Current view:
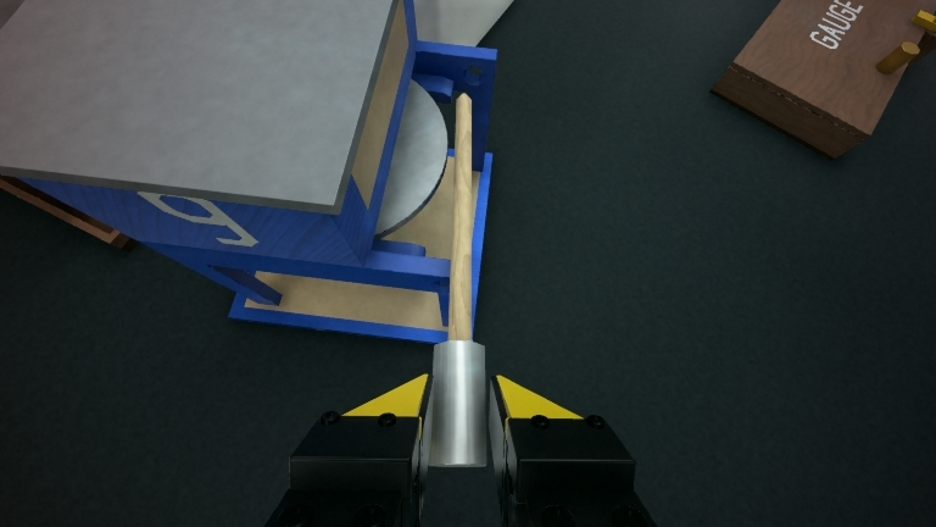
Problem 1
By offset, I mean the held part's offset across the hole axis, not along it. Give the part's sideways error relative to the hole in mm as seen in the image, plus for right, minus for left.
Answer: -3.9 mm

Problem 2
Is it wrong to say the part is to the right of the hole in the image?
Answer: Yes

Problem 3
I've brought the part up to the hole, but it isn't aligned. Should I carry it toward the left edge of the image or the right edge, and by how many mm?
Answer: The right edge, 3.9 mm

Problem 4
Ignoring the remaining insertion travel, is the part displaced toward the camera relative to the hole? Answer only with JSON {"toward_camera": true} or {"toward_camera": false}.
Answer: {"toward_camera": false}

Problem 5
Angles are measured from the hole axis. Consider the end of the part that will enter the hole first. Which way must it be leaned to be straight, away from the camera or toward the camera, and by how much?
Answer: Toward the camera, 11°

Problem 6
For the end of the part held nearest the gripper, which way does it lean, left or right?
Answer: right

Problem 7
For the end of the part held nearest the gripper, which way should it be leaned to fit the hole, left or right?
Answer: left

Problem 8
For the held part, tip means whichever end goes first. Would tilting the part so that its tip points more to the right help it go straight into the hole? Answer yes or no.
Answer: yes
